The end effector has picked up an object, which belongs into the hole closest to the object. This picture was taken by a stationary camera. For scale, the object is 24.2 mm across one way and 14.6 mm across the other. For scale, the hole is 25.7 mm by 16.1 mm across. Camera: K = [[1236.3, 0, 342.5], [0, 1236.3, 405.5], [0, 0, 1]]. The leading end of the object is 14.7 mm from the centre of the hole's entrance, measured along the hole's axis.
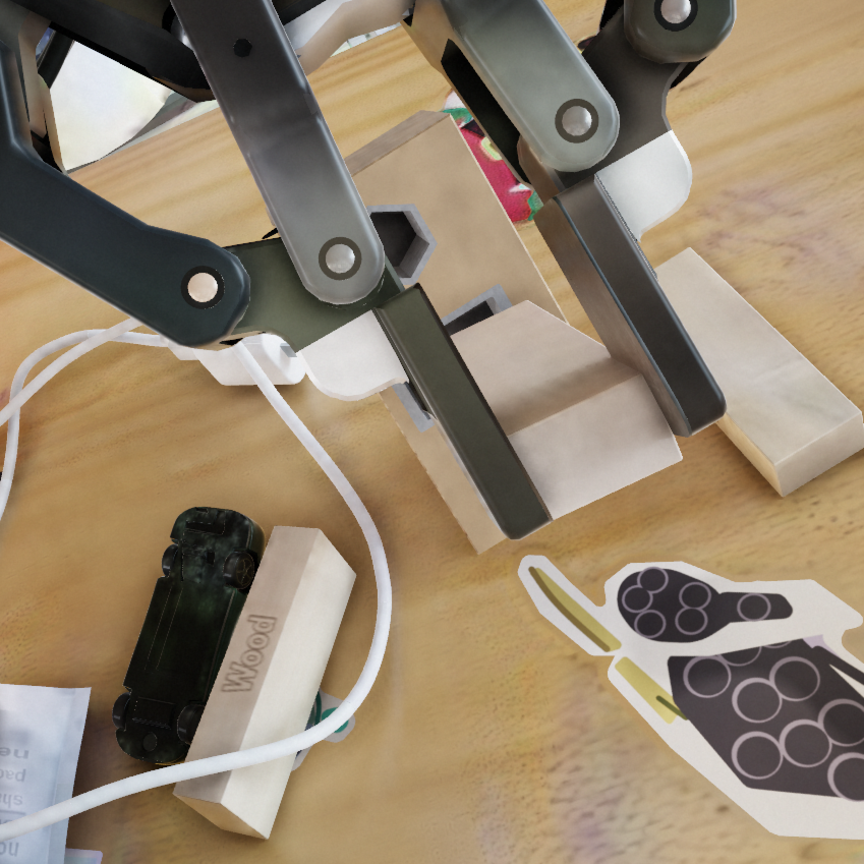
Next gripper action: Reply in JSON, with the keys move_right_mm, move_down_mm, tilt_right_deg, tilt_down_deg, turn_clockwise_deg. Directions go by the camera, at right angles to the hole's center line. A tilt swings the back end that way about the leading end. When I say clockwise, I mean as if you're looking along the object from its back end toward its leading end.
{"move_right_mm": -2.7, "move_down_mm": 3.6, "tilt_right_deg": 1, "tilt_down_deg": 2, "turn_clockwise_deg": -7}

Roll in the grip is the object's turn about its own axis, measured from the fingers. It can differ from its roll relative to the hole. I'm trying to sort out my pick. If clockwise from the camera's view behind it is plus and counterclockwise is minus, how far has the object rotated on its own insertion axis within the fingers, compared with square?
5°

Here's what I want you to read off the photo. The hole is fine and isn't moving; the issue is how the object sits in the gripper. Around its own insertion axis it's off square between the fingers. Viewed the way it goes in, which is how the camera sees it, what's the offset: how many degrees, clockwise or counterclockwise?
5 degrees clockwise

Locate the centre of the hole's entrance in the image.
(459, 359)

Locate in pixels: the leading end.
(487, 356)

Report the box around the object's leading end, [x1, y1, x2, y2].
[418, 298, 554, 414]

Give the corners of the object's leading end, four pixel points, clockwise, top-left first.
(418, 350), (527, 298), (554, 363), (447, 414)

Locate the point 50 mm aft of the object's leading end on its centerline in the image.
(547, 412)

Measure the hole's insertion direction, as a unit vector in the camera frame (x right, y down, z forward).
[-0.10, -0.25, 0.96]

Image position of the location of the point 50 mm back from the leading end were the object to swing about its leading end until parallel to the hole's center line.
(552, 421)

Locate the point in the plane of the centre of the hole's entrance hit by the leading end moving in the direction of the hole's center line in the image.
(472, 342)

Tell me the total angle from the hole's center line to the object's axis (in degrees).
2 degrees
